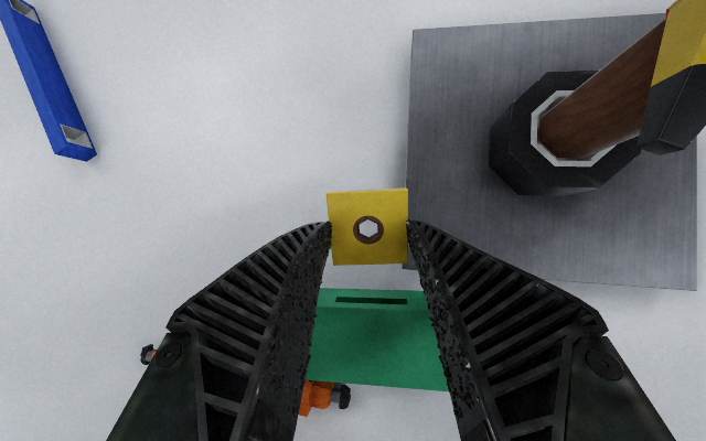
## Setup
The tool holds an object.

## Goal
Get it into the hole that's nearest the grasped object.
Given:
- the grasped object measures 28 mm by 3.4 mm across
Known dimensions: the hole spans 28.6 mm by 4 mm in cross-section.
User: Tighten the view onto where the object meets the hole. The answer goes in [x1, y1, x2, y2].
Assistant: [290, 170, 470, 350]
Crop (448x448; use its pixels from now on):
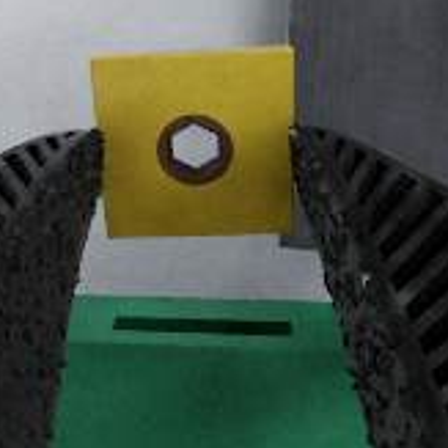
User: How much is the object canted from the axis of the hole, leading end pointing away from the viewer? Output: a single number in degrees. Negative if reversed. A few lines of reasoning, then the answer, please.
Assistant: If it were straight, the object would be seen about 64° from end-on
It's seen about 61° from end-on
Its tail end leans 64 - 61 = 3° toward the viewer, so its leading end points away from the viewer
So: +3
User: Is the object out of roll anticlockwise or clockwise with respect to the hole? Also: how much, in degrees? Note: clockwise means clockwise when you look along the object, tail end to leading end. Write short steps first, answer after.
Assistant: Across its leading end, its midline runs from (108, 234) to (291, 229)
Matched to the hole, that would run from (109, 230) to (292, 232)
So it's rolled about 5° anticlockwise
So: 5 degrees anticlockwise
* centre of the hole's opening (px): (201, 326)
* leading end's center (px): (199, 231)
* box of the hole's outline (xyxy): [111, 316, 293, 336]
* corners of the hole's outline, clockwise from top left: (116, 316), (292, 321), (293, 336), (111, 330)
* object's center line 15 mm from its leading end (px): (194, 139)
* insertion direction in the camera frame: [0.06, 0.96, 0.28]
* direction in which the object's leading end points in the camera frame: [0.06, 0.94, 0.33]
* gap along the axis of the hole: 16.6 mm
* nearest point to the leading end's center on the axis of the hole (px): (197, 231)
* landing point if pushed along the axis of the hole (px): (203, 326)
